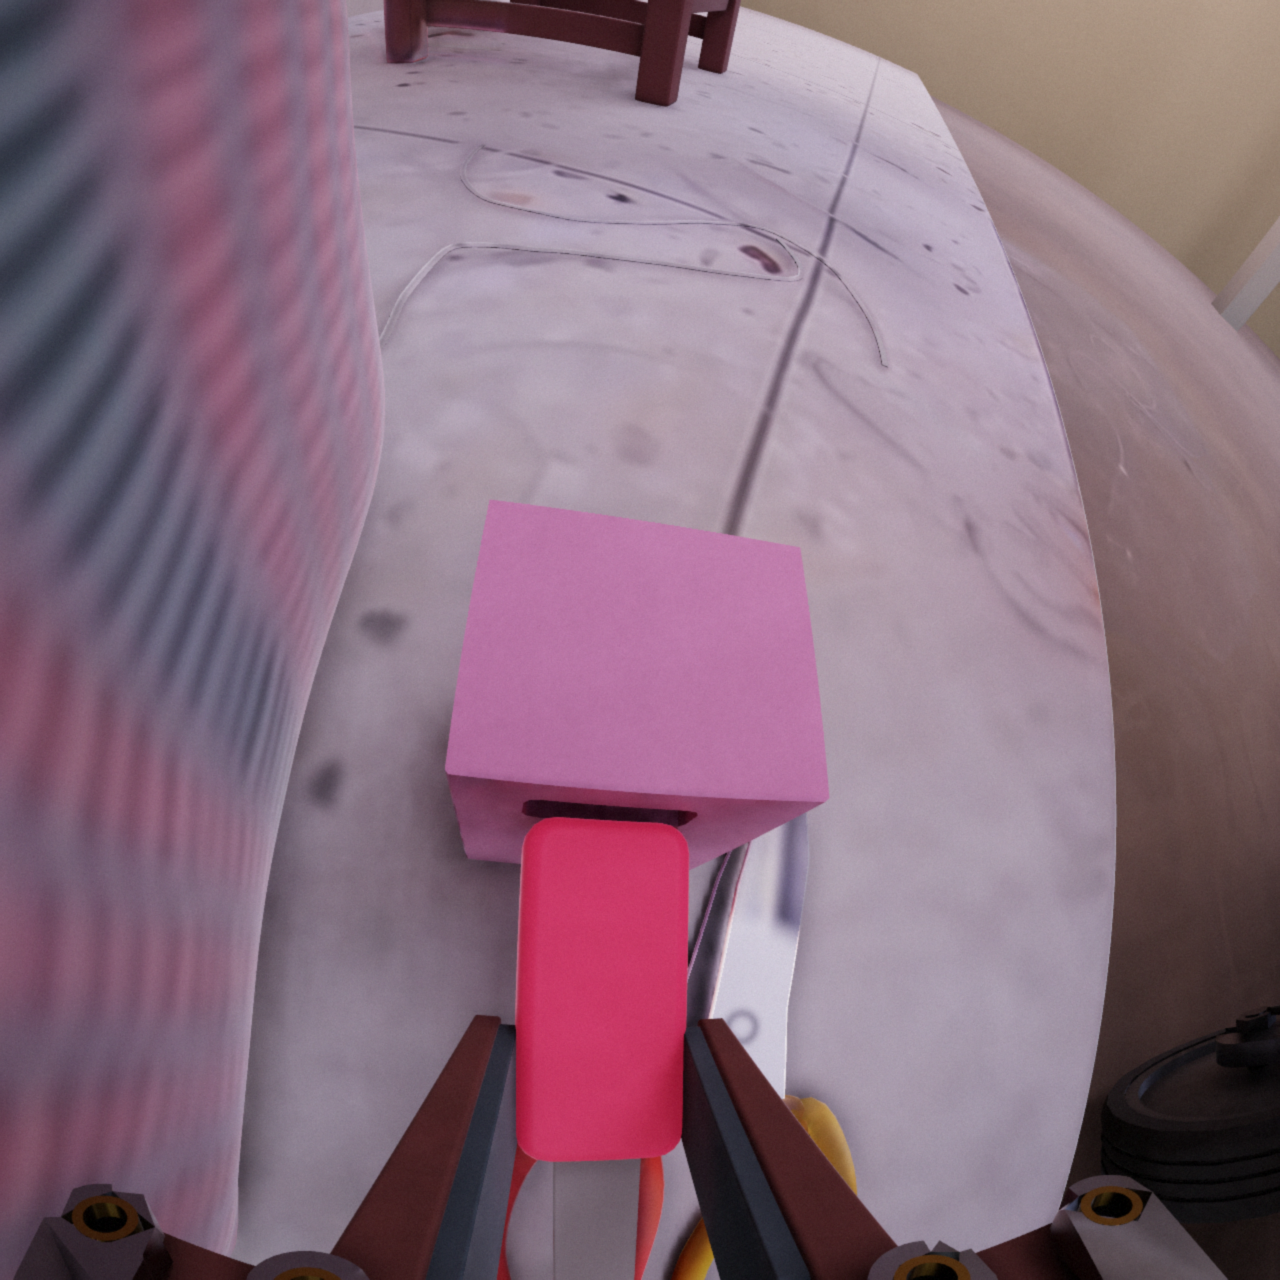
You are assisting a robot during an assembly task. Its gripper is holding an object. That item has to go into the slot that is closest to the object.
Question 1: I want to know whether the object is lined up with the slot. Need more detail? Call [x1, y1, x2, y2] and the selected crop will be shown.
[290, 570, 1000, 1280]
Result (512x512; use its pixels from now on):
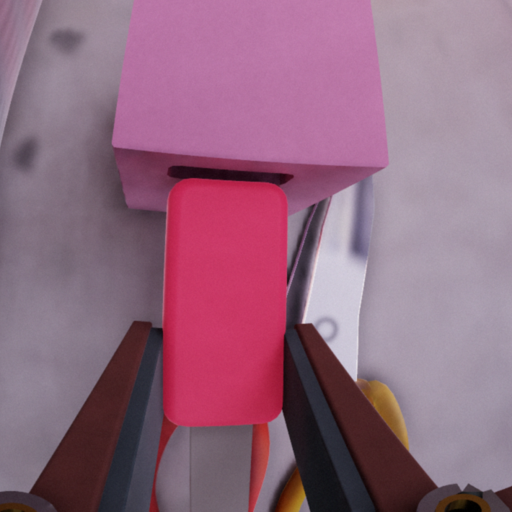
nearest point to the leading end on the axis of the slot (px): (229, 183)
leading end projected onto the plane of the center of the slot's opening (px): (228, 174)
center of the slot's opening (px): (229, 176)
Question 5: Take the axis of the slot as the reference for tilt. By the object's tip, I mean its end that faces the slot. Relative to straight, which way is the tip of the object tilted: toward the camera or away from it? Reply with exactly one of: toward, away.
toward
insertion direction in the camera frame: [0.02, -0.88, 0.48]
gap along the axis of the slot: 0.2 cm
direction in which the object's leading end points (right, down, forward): [0.02, -0.92, 0.38]
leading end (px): (228, 181)
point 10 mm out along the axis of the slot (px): (228, 218)
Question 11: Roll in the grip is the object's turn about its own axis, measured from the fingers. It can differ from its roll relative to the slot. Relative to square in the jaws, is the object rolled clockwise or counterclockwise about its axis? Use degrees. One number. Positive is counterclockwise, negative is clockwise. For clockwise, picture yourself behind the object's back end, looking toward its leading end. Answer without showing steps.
-9
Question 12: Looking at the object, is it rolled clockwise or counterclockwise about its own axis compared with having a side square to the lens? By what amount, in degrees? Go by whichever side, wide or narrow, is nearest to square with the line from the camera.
clockwise, 11°
